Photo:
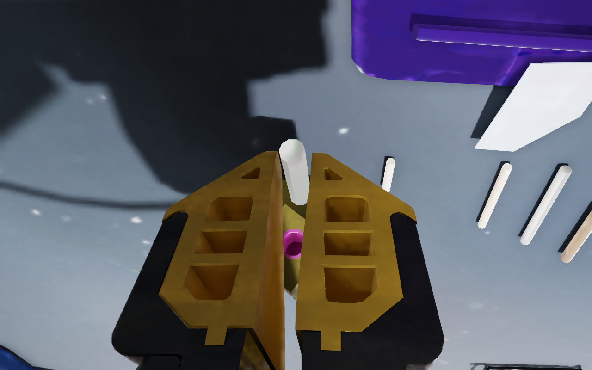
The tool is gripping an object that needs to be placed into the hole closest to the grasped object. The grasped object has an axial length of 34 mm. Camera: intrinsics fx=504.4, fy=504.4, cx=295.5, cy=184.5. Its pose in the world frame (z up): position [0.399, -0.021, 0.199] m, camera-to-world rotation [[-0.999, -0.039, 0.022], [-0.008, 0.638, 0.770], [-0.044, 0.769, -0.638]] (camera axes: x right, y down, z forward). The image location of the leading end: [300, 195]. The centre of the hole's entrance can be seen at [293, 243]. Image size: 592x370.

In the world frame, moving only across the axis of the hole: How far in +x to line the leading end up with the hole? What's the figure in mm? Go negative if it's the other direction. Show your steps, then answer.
Move right ≈ -4.1 mm, along [-1.00, -0.06, -0.02]
Move down in the image ≈ 10.7 mm, along [-0.04, 0.39, 0.92]
x: -4.1 × -1.0 + 10.7 × -0.04 = 3.7 mm
=> 3.7
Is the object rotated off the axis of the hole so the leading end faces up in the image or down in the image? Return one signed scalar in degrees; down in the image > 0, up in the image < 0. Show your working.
Leading end at [300, 195]
30 mm back along its center line: [292, 156]
If it were straight, that would be at [295, 165]
The difference has a component of 9.1 px up in the image
At about 3.54 px/mm, that's 9.1 / 3.54 = 2.6 mm
Its rear end leans asin(2.6 / 30) = 5° that way, so its leading end points down in the image
=> 5
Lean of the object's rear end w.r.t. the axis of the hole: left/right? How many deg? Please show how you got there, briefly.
Leading end at [300, 195]
30 mm back along its center line: [292, 156]
If it were straight, that would be at [295, 165]
The difference has a component of 2.3 px left
At about 3.74 px/mm, that's 2.3 / 3.74 = 0.6 mm
Its rear end leans asin(0.6 / 30) = 1° that way, so its leading end points right
=> Left, 1°
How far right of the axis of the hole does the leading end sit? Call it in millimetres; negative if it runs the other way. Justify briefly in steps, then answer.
Leading end at [300, 195], hole at [293, 243]
Gap along the axis ≈ 27.1 mm
Pushed straight in, it lands at [304, 215]
Its miss has a component of 10.9 px right
Scale that way ≈ 2.69 px/mm
Offset = 10.9 / 2.69 = 4.1 mm
=> 4.1
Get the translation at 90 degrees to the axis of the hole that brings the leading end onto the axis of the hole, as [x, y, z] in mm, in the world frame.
[3.6, 4.4, 9.9]
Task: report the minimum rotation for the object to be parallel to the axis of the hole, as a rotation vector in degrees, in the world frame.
[-5, -1, -1]
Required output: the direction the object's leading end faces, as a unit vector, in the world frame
[-0.07, 0.95, -0.31]
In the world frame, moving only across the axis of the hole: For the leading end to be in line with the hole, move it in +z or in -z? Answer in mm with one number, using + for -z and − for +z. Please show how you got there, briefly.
Move right ≈ -4.1 mm, along [-1.00, -0.06, -0.02]
Move down in the image ≈ 10.7 mm, along [-0.04, 0.39, 0.92]
z: -4.1 × -0.02 + 10.7 × 0.92 = 9.9 mm
=> -9.9
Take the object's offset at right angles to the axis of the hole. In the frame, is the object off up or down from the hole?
up
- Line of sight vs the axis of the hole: 11°
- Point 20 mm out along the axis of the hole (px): [289, 232]
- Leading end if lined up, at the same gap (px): [287, 228]
